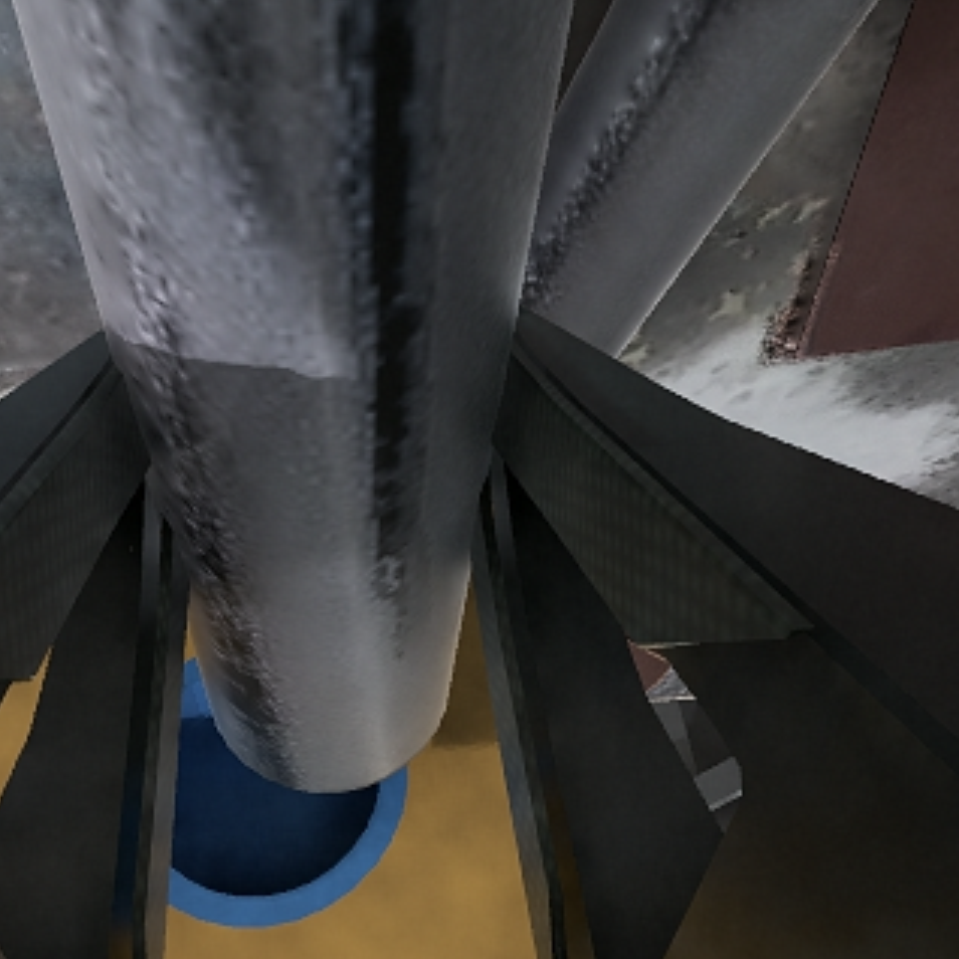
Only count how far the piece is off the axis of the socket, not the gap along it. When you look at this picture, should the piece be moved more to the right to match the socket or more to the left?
left
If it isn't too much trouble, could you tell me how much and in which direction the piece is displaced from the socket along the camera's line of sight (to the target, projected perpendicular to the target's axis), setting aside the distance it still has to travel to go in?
5.8 mm away from the camera
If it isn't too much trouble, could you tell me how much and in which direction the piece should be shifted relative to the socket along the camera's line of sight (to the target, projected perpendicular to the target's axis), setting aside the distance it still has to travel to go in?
5.8 mm toward the camera
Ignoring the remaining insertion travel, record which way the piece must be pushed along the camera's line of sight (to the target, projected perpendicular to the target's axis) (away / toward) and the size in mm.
Toward, 5.8 mm
